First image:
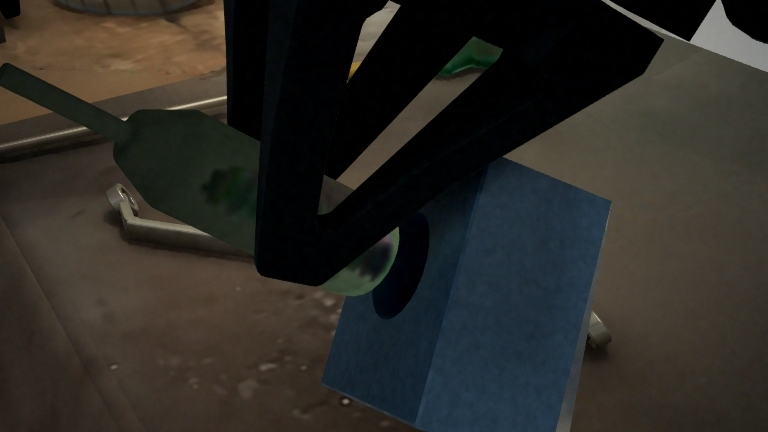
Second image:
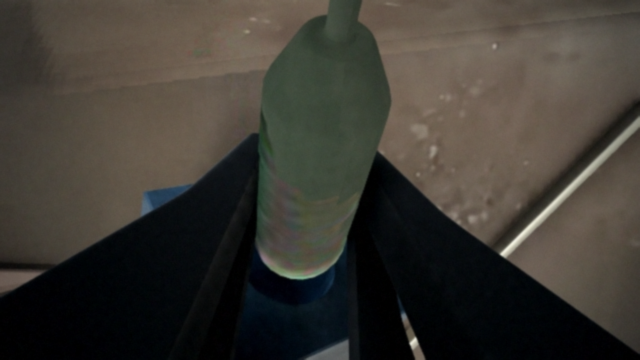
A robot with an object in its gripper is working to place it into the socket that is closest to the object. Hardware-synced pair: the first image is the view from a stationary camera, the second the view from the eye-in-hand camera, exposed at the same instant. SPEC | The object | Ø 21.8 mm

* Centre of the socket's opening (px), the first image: (399, 264)
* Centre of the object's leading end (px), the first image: (367, 253)
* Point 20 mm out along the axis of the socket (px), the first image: (318, 237)
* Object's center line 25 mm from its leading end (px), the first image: (278, 209)
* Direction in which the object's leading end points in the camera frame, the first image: [0.71, 0.38, 0.59]
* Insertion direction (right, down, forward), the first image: [0.87, 0.31, 0.38]
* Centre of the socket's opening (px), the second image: (288, 260)
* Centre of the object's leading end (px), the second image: (297, 241)
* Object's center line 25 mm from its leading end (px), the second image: (309, 182)
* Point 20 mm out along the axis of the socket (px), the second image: (312, 208)
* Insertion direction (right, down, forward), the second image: [-0.32, 0.70, 0.64]
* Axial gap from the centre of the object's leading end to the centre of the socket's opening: 8.0 mm
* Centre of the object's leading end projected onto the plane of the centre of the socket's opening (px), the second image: (288, 260)
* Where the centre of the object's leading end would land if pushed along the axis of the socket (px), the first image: (399, 263)
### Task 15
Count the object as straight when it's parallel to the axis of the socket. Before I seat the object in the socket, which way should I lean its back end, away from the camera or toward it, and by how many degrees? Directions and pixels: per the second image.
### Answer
Away from the camera, by 15 degrees.
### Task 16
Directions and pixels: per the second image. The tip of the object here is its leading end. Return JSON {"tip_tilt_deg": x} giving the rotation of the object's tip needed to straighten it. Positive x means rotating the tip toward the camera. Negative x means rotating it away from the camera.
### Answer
{"tip_tilt_deg": 15}
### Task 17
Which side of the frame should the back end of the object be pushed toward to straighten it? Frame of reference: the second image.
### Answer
Right
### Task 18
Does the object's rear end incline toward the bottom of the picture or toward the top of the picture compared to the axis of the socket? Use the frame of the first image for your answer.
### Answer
Up
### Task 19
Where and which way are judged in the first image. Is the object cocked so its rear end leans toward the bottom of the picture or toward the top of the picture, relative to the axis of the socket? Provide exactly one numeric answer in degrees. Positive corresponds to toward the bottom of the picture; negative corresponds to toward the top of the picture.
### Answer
-6
